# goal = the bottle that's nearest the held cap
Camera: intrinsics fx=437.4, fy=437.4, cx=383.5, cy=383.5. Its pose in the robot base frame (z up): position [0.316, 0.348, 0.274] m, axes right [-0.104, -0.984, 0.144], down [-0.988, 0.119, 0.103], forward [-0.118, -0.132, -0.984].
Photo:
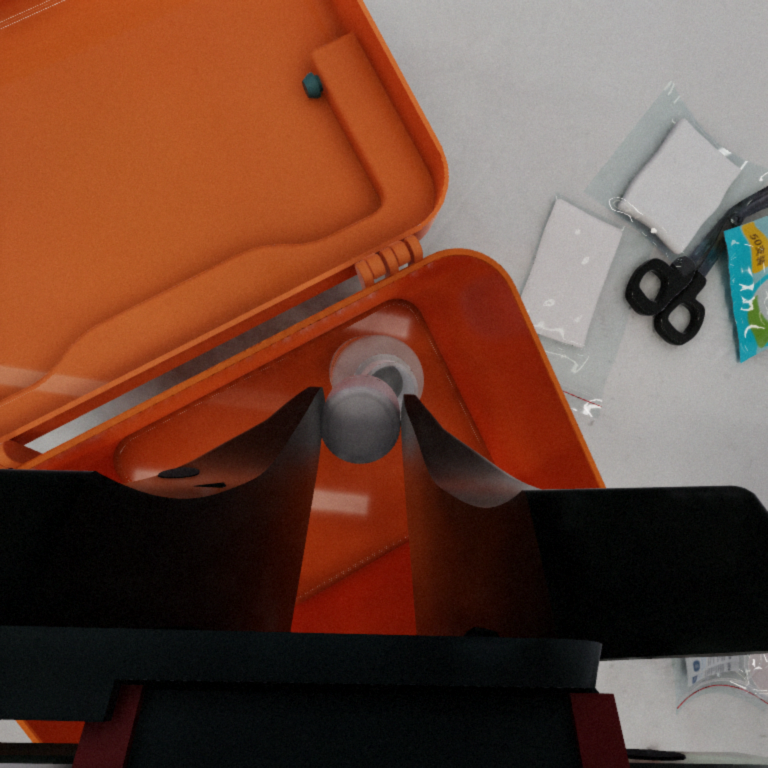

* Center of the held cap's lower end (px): (362, 411)
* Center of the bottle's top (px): (390, 390)
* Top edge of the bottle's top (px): (390, 361)
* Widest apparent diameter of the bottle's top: 57 px
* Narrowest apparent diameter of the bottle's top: 55 px
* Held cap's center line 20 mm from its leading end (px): (359, 426)
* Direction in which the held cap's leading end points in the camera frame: [-0.01, -0.19, 0.98]

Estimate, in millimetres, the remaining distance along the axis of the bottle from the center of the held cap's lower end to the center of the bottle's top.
Unclear from nearly end-on: about 8 to 26 mm. A look from the side would settle it.
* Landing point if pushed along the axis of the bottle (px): (359, 406)

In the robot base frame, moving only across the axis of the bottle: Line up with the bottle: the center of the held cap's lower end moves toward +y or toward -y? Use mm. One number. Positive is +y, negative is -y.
-13.1

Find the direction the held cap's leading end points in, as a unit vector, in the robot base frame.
[0.08, -0.15, -0.99]

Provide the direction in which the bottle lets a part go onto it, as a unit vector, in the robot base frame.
[0.00, 0.00, -1.00]

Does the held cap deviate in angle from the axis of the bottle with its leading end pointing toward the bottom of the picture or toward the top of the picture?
Up

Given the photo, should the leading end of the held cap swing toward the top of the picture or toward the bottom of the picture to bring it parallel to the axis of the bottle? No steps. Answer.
Down

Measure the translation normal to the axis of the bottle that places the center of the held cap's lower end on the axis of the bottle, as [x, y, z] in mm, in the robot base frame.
[5.1, -13.1, 0.0]

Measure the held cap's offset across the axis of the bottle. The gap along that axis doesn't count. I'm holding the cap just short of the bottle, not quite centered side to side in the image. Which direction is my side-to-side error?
Leftward.

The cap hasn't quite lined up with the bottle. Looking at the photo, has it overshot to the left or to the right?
It has overshot to the left.

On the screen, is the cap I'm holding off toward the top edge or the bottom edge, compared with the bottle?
bottom

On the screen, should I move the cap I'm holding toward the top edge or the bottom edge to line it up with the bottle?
top

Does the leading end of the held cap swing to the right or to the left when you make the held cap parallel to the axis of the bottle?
Left

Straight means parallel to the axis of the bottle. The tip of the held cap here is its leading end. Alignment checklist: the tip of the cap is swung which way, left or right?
right
